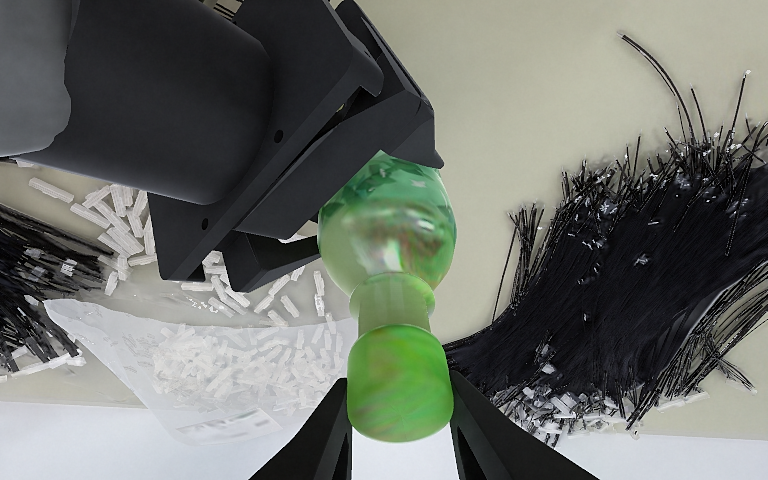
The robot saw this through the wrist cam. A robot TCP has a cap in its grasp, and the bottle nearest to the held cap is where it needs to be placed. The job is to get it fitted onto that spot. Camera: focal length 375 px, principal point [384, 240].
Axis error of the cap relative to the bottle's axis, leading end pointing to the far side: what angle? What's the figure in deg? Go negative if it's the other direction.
6
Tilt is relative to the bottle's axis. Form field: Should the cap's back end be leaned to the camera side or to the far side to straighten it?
The back end should be leaned 6° to the far side.
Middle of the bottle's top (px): [395, 345]
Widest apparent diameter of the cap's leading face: 96 px
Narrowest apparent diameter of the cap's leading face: 67 px
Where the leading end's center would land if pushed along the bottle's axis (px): [395, 343]
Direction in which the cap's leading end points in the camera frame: [-0.04, -0.51, 0.86]
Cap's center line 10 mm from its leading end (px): [398, 385]
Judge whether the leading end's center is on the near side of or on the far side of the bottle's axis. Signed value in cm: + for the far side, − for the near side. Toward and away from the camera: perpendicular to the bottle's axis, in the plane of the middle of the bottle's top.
-0.07
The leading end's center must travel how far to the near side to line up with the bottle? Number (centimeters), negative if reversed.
-0.07
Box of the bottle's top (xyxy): [357, 319, 432, 367]
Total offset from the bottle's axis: 0.07 cm
